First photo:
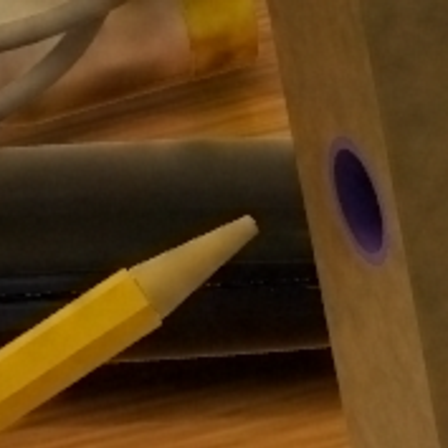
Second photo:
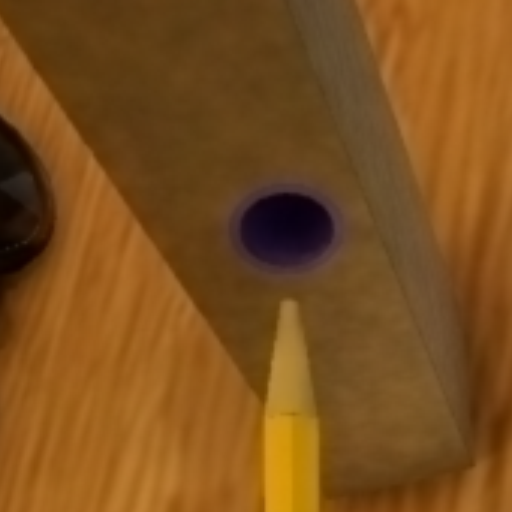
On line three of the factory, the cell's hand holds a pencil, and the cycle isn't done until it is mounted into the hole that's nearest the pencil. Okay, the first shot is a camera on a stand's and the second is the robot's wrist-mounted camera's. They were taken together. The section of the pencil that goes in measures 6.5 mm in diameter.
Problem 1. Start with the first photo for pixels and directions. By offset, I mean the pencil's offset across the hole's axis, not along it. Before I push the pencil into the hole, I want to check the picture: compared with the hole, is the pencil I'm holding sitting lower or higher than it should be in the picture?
higher

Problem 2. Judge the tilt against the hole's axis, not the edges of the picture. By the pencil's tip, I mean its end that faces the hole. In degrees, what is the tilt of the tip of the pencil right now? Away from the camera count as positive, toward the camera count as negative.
-15.3°

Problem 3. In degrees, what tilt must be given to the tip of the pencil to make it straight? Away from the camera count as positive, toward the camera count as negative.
+15.3°

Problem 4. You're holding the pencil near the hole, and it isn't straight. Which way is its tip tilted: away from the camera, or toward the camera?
toward

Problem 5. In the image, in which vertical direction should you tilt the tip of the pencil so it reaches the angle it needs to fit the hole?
Down

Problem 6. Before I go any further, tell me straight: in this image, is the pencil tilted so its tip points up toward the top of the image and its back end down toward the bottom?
Yes

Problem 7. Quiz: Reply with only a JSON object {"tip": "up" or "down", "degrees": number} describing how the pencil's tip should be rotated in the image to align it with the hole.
{"tip": "down", "degrees": 15.4}

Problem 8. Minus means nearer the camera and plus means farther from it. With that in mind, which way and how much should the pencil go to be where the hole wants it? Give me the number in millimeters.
+1.4 mm
